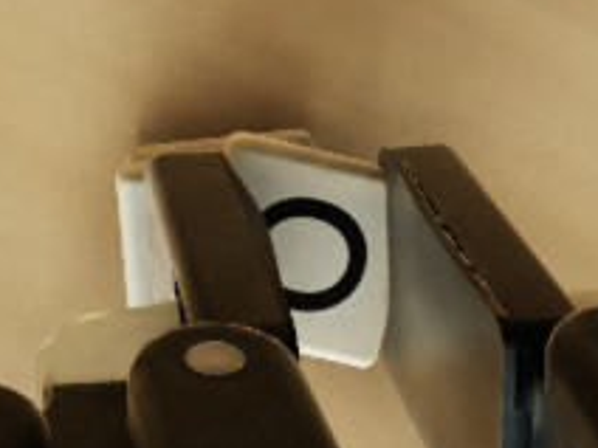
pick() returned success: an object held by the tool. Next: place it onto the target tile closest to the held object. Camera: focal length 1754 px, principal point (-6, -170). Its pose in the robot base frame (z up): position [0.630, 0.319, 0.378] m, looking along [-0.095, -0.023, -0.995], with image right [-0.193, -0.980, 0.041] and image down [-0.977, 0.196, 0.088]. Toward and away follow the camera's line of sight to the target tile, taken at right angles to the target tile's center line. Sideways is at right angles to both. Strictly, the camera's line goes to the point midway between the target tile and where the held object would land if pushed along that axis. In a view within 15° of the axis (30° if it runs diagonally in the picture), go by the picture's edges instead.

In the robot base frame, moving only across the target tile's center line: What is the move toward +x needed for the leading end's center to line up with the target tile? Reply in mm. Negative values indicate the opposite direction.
-0.8
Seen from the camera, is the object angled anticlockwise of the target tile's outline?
No
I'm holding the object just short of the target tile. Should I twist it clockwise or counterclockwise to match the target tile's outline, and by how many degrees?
Counterclockwise, 19.8 degrees.
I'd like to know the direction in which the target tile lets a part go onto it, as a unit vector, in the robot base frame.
[0.00, 0.00, -1.00]
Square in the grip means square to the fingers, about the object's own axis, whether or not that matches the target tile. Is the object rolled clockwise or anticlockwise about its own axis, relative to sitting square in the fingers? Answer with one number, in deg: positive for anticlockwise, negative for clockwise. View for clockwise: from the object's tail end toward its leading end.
-16.2
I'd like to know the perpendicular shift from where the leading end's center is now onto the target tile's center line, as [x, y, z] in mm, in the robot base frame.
[-0.8, 7.0, 0.0]
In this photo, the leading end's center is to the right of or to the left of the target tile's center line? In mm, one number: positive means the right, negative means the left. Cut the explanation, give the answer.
6.8
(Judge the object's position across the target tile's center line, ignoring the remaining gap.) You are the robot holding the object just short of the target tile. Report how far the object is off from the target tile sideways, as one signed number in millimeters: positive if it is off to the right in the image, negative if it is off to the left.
+6.8 mm
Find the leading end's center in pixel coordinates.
(296, 242)
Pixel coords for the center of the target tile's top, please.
(223, 258)
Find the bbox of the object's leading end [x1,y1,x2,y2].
[177, 125, 416, 358]
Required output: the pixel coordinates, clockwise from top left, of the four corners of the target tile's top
(117, 173), (312, 153), (327, 341), (135, 363)
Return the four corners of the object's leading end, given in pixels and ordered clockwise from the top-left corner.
(226, 125), (416, 171), (365, 358), (177, 313)
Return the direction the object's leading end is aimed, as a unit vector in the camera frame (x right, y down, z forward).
[-0.03, -0.06, 1.00]
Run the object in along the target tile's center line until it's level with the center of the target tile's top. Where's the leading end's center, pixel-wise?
(292, 235)
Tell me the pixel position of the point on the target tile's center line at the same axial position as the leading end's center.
(227, 265)
